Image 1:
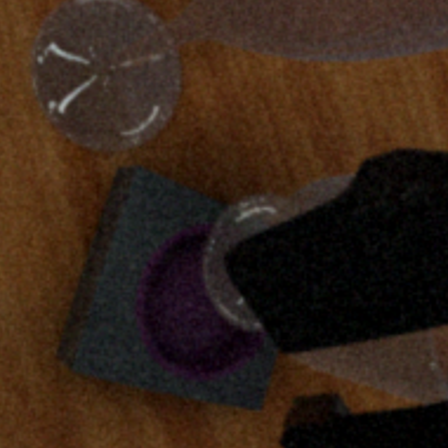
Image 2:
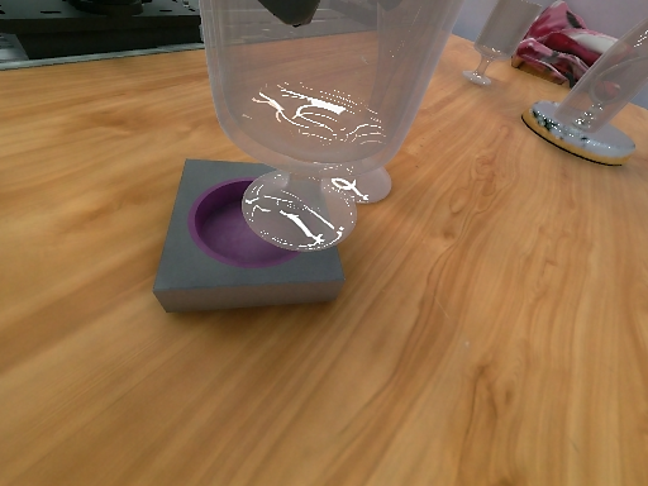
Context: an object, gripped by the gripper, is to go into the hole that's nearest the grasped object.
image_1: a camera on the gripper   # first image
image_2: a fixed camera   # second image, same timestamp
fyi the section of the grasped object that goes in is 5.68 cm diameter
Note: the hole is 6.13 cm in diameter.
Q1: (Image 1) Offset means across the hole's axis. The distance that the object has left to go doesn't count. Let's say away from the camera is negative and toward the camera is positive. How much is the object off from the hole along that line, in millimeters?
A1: -11.1 mm
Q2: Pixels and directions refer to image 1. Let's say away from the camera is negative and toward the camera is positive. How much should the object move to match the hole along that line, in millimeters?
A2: +11.1 mm
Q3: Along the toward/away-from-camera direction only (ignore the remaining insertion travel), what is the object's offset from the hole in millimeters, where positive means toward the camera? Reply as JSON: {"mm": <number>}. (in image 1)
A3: {"mm": -11.1}
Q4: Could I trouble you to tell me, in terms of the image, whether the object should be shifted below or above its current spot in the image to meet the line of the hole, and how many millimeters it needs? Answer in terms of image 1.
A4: Below, 21.1 mm
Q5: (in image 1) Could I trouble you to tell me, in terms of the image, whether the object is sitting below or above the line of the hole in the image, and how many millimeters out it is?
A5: Above, 21.1 mm
